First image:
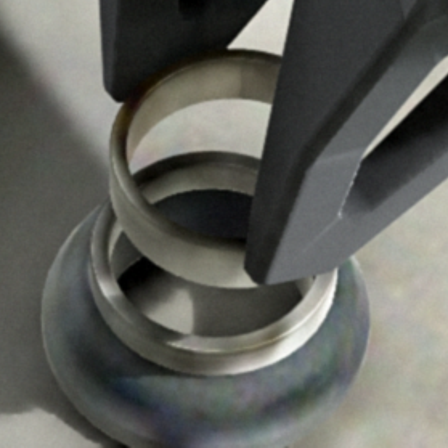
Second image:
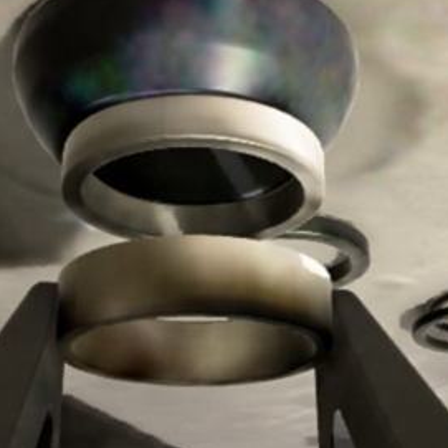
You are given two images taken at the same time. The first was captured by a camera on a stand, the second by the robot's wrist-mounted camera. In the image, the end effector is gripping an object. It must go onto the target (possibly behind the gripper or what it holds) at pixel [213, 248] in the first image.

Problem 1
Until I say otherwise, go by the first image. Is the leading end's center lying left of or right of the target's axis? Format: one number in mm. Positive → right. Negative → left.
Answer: 2.4
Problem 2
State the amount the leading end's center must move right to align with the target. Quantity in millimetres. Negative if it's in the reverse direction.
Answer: -2.4
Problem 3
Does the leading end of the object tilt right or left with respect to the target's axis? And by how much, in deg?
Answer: 0°
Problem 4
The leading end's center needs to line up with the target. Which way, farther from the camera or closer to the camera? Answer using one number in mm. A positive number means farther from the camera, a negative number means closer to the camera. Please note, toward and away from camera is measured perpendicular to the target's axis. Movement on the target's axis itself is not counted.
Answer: -1.4
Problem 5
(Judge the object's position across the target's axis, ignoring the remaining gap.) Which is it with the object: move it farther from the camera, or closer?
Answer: Move it closer to the camera, 1.4 mm.
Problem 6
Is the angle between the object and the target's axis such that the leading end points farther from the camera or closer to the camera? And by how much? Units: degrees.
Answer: 1° farther
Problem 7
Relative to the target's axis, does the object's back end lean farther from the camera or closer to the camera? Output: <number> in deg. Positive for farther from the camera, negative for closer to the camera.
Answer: -1
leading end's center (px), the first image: [234, 185]
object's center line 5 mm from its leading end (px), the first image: [235, 163]
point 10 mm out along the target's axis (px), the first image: [215, 206]
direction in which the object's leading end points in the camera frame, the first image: [-0.02, 0.59, 0.80]
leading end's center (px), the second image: [194, 285]
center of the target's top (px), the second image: [192, 199]
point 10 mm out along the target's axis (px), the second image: [191, 269]
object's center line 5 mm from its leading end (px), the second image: [194, 323]
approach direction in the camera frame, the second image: [0.01, -0.91, 0.40]
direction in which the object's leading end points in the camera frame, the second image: [0.00, -0.92, 0.39]
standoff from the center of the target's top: 13.2 mm
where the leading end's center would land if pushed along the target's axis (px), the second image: [195, 190]
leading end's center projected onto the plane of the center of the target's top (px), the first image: [231, 240]
